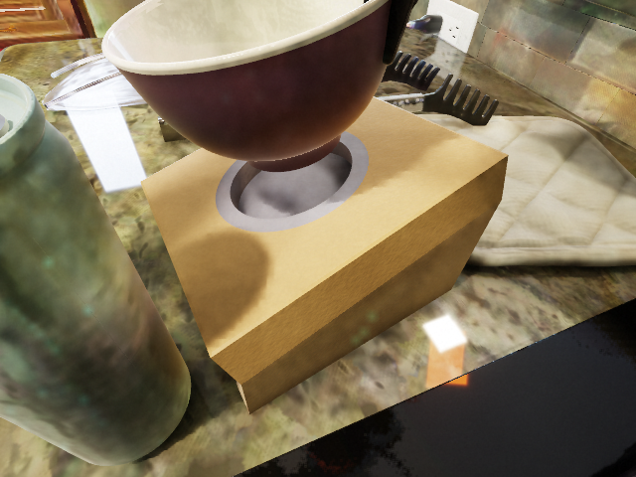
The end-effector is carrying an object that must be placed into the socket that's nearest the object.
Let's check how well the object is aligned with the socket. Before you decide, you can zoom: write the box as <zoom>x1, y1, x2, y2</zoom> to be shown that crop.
<zoom>140, 0, 500, 360</zoom>
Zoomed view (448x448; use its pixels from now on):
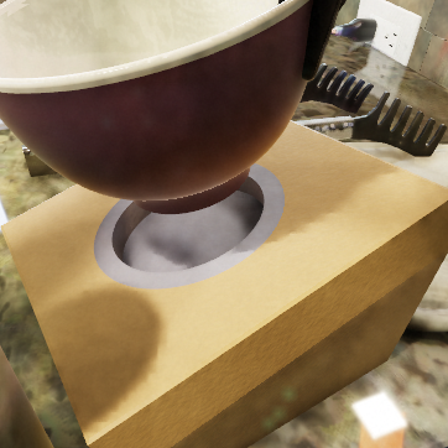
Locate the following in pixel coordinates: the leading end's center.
[188, 173]
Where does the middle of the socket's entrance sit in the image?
[186, 215]
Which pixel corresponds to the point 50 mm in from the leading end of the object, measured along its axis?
[151, 43]
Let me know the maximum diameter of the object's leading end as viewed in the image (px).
127 px
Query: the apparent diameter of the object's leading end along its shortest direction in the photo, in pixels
70 px
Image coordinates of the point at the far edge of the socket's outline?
[172, 177]
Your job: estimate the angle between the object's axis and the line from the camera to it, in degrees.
57.7°
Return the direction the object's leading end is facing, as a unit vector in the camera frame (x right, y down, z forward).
[0.19, 0.64, 0.75]
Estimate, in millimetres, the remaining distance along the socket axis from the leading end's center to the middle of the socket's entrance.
19 mm
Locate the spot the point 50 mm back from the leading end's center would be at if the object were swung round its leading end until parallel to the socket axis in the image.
[141, 44]
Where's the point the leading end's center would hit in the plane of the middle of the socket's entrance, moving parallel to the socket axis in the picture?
[201, 209]
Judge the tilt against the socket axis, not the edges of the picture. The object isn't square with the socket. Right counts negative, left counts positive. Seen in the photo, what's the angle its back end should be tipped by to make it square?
3.5°
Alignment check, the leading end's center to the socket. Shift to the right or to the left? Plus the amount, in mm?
Left, 7 mm
